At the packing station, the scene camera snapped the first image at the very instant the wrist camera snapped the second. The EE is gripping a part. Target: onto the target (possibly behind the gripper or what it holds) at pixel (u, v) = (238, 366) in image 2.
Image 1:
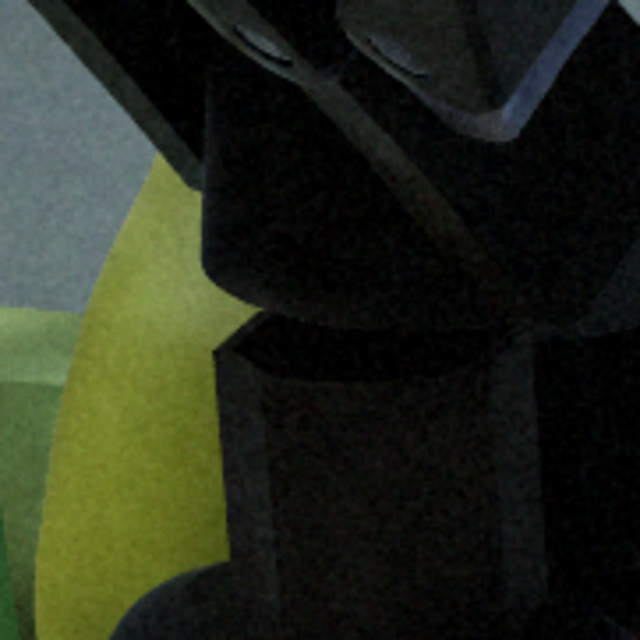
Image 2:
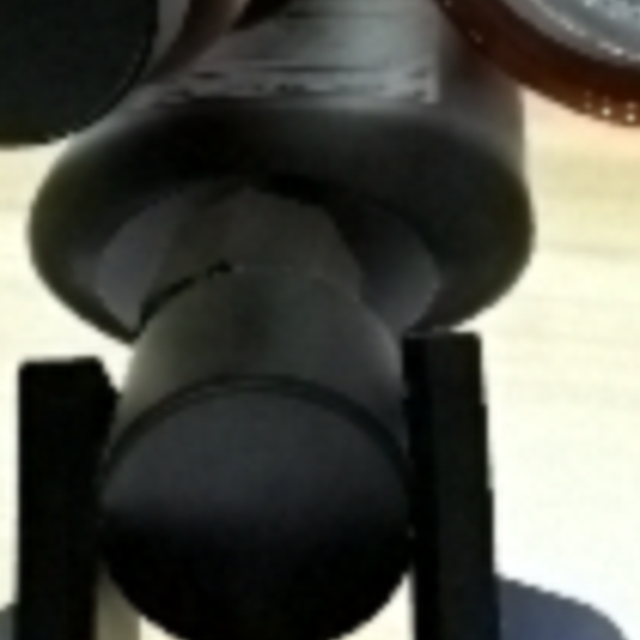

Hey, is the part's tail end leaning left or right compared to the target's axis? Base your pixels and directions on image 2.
Right

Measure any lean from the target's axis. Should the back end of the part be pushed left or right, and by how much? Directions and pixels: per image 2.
Left, 4°

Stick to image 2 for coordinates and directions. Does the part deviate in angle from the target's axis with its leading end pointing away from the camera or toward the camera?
Away

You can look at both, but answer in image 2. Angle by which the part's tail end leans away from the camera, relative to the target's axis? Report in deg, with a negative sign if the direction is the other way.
-5

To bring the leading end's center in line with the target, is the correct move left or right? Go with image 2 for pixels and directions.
Left

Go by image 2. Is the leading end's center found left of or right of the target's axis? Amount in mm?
Right, 4 mm
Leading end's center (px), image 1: [392, 269]
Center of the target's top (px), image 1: [372, 338]
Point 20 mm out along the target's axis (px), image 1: [355, 98]
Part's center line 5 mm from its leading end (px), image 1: [395, 209]
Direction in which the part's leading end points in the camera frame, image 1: [-0.04, 0.94, 0.33]
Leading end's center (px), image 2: [264, 400]
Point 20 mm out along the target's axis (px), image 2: [209, 459]
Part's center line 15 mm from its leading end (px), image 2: [260, 466]
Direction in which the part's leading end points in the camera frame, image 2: [0.06, -0.40, 0.91]
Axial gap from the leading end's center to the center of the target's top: 7 mm
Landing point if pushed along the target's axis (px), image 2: [272, 371]
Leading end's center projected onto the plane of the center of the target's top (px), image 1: [397, 349]

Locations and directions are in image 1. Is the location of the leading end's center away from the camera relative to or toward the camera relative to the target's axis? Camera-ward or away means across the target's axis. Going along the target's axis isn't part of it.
Toward

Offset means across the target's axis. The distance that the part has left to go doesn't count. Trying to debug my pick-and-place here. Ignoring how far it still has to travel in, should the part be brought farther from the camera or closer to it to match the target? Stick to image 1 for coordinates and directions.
Farther

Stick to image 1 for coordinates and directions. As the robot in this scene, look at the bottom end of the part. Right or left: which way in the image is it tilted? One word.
left

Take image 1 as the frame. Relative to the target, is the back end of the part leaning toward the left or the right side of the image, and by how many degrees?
Toward the right side, 6 degrees
